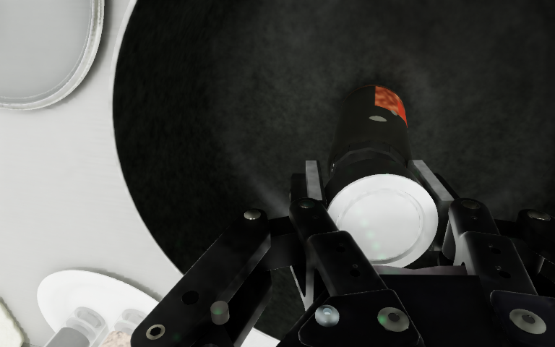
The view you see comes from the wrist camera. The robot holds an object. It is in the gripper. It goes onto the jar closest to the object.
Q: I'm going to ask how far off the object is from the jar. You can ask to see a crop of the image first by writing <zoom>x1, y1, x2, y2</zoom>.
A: <zoom>310, 120, 510, 320</zoom>
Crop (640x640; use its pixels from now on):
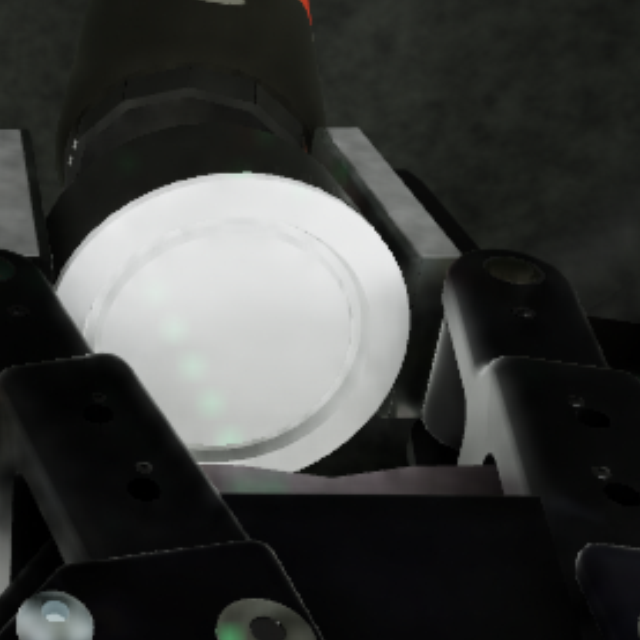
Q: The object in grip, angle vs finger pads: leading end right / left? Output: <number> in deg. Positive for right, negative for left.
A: 0
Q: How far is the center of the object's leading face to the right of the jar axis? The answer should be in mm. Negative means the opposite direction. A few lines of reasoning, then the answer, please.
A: Leading end at [193, 274], jar at [185, 196]
Gap along the axis ≈ 23.5 mm
Pushed straight on, it lands at [197, 177]
Its miss has a component of 11.0 px right
Scale that way ≈ 7.13 px/mm
Offset = 11.0 / 7.13 = 1.5 mm
Final answer: 1.5
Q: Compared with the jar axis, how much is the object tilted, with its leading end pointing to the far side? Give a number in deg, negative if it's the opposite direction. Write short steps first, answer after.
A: Leading end at [193, 274]
10 mm back along its center line: [211, 314]
If it were straight, that would be at [191, 323]
The difference has a component of 9.0 px to the near side
At about 6.59 px/mm, that's 9.0 / 6.59 = 1.4 mm
Its back end leans asin(1.4 / 10) = 8° that way, so its leading end points to the far side
Final answer: 8
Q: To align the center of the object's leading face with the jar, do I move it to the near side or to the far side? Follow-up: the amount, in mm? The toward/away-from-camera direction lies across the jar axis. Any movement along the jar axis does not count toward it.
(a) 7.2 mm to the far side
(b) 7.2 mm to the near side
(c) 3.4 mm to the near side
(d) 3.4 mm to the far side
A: d
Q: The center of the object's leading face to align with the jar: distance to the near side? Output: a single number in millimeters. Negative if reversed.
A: -3.4
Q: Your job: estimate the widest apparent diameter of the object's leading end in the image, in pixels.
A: 332 px
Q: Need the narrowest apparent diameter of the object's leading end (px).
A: 281 px
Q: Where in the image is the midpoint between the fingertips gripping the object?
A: [161, 188]
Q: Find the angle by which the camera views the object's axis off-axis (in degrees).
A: 31 deg
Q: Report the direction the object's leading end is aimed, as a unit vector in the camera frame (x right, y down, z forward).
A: [0.03, -0.40, 0.92]
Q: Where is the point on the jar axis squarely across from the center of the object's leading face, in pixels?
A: [180, 294]
